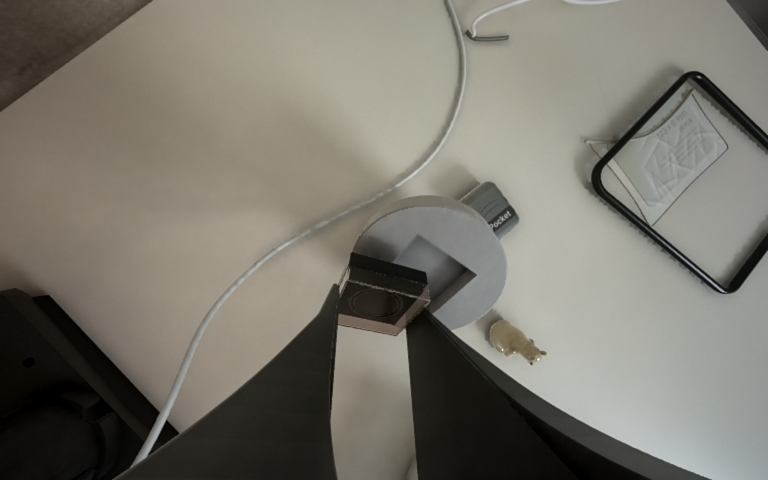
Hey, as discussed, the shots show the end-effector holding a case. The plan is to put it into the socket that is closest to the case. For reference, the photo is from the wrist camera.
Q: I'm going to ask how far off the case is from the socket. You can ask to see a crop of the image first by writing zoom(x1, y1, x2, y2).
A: zoom(250, 100, 590, 440)
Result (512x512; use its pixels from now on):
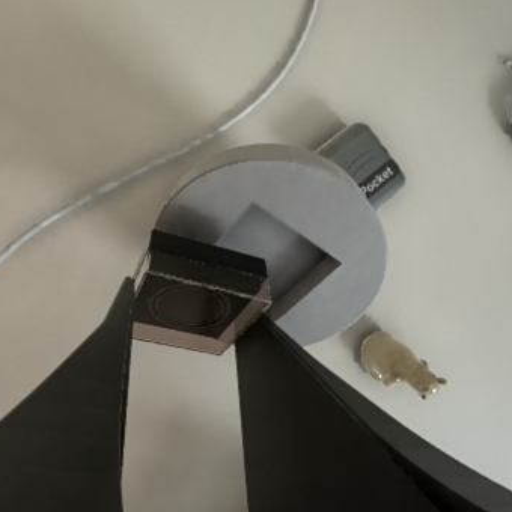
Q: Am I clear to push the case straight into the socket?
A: No. Tilt the case's rear end 8° to the left and 15° toward the viewer, pivoting on its leading end. Twist it 12° clockwise, as seen from its rear end. Move the case 27 mm to the right. Then push it straight in.
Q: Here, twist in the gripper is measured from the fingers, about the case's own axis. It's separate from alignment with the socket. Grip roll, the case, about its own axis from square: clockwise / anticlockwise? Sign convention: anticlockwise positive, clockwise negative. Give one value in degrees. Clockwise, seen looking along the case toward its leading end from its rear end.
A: 0
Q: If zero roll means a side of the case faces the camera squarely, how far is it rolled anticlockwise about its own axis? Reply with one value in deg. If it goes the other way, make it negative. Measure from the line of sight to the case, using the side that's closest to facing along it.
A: -18
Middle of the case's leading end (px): (191, 277)
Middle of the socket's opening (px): (262, 269)
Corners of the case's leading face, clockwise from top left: (152, 226), (266, 257), (220, 315), (125, 294)
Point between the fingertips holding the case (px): (186, 296)
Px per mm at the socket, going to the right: 2.5
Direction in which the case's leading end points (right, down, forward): [0.02, -0.68, 0.74]
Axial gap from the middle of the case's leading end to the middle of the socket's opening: 11 mm
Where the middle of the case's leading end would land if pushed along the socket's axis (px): (195, 259)
